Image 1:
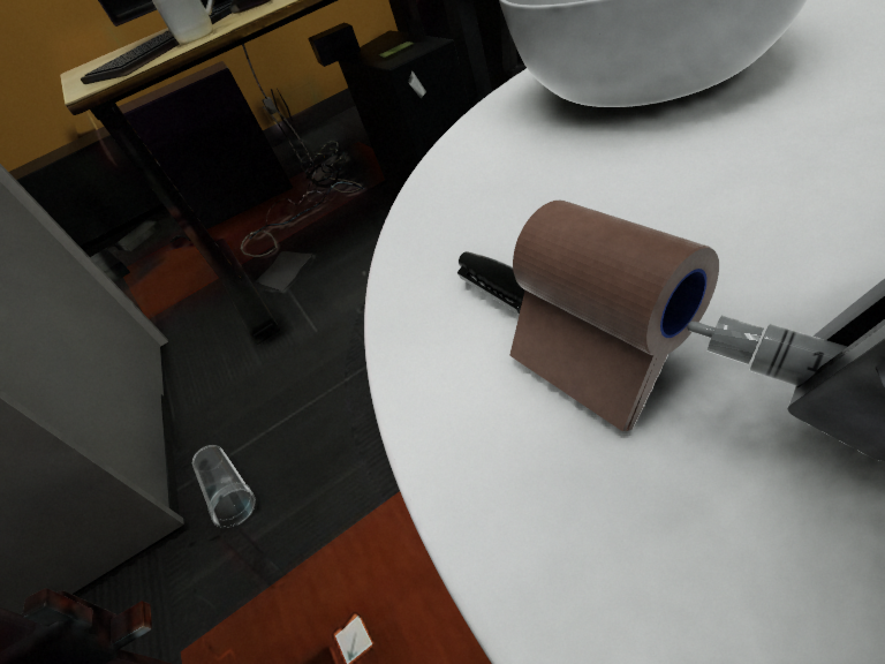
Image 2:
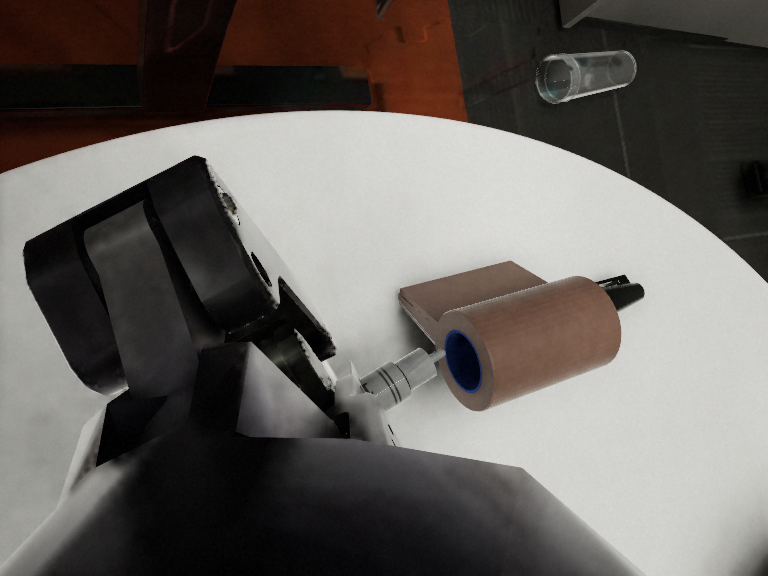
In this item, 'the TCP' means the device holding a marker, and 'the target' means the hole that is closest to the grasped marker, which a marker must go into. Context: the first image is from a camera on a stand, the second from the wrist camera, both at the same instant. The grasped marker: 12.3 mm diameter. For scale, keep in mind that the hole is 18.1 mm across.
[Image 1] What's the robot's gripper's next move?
Swing the marker's back end 7° down in the image and 14° toward the camera, pivoting on its leading end. Move the marker 4.5 mm up in the image. Then slide it straight in.
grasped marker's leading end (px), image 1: [687, 324]
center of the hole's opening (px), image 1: [684, 304]
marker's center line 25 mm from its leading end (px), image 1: [799, 359]
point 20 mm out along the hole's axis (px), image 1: [762, 336]
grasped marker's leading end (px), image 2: [445, 350]
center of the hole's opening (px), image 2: [462, 361]
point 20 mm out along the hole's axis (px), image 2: [404, 380]
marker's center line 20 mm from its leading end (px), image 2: [390, 384]
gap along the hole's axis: 3.9 mm
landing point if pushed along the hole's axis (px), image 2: [455, 347]
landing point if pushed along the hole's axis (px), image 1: [673, 318]

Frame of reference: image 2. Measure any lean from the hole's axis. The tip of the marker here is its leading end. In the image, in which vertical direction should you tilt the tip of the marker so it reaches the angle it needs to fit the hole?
Down
